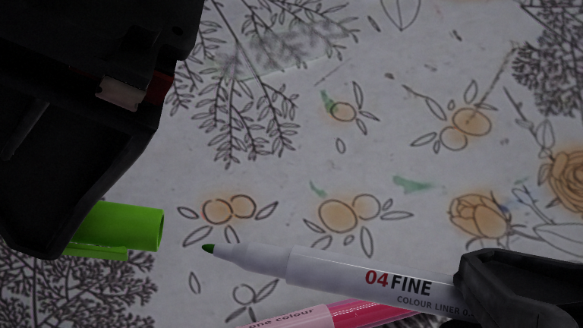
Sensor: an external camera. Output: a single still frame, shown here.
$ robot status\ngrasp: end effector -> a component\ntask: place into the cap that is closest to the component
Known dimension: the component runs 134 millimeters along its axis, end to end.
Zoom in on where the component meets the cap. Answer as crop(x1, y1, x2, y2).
crop(120, 118, 330, 328)
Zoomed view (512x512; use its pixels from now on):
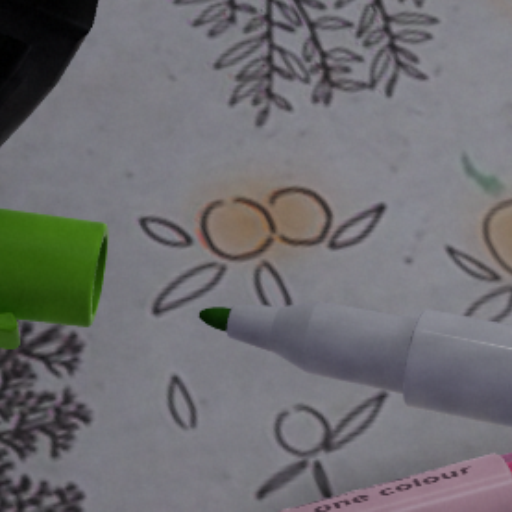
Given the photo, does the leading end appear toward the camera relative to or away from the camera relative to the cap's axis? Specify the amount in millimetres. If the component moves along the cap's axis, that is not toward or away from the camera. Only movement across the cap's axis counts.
Unclear from this view: somewhere between 11.0 mm toward and 1.0 mm toward. I'd look again from closer, or from another side.
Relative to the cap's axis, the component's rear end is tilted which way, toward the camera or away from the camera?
Toward
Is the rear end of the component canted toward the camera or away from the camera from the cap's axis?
Toward
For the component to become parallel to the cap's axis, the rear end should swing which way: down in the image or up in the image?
Up
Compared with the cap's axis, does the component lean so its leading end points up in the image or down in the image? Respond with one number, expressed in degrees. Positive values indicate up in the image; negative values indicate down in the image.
4
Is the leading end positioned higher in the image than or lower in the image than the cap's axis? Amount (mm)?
Lower, 2.6 mm
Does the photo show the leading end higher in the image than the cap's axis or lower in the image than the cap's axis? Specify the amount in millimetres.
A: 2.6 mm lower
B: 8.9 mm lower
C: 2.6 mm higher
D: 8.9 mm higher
A
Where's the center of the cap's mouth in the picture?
[98, 275]
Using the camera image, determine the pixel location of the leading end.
[198, 314]
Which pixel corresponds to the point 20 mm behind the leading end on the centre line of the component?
[383, 351]
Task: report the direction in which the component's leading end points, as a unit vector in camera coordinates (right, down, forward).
[-0.96, -0.18, 0.22]
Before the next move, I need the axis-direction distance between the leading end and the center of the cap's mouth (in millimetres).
11.4 mm
